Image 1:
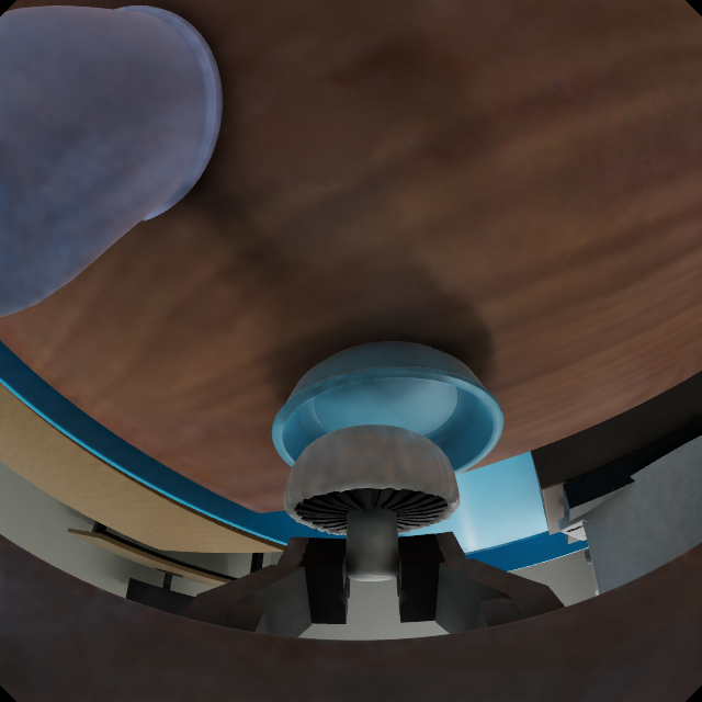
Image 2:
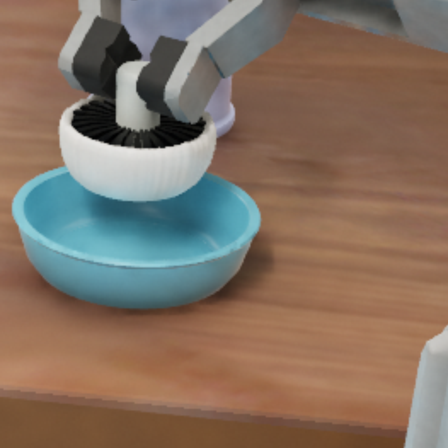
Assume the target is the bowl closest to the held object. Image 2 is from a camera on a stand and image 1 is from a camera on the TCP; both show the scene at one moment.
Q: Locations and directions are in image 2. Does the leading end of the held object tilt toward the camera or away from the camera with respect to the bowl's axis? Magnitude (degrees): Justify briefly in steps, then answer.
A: If it were straight, the held object would be seen about 66° from end-on
It's seen about 66° from end-on
Its rear end leans 66 - 66 = 0°
Final answer: 0°
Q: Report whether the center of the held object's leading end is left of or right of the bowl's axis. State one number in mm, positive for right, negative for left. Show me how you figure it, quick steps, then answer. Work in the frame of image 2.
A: Leading end at (134, 179), bowl at (136, 208)
Gap along the axis ≈ 5.5 mm
Pushed straight in, it lands at (133, 196)
Its miss has a component of 3.4 px left
Scale that way ≈ 3.39 px/mm
Offset = 3.4 / 3.39 = 1.0 mm
Final answer: -1.0
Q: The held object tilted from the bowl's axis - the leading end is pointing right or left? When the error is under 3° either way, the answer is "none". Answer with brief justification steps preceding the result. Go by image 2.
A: Leading end at (134, 179)
30 mm back along its center line: (139, 84)
If it were straight, that would be at (140, 84)
The difference has a component of 0.3 px left
At about 3.46 px/mm, that's 0.3 / 3.46 = 0.1 mm
Its rear end leans asin(0.1 / 30) = 0° that way
Final answer: none
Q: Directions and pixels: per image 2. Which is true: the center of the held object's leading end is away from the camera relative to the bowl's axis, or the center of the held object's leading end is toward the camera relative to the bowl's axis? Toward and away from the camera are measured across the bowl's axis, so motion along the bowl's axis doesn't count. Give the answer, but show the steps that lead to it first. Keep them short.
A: Image 2: leading end at (134, 179), bowl at (136, 208)
Image 1: leading end at (370, 454), bowl at (389, 448)
Let g be the gap along the axis, d the offset away from image 2's camera, and s the offset to the right in image 2
s ≈ -1.0 mm
In image 2 it looks 8.7 mm out along the axis: 0.91 g + 0.42 d = 8.7
In image 1 it looks 1.3 mm out along the axis: 0.88 g - 0.42 d - 0.24 s = 1.3
Solving: g = 5.5 mm, d = 8.9 mm
Final answer: away
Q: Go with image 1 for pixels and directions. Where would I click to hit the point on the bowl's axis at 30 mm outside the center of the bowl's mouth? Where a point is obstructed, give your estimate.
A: (393, 542)
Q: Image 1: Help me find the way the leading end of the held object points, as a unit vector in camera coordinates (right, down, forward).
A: [0.01, -0.70, 0.71]
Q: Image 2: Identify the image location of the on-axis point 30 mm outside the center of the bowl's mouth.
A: (141, 114)
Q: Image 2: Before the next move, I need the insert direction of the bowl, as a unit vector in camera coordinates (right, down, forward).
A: [-0.03, 0.90, 0.44]
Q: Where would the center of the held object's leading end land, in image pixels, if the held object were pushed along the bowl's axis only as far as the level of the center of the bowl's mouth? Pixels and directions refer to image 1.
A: (370, 438)
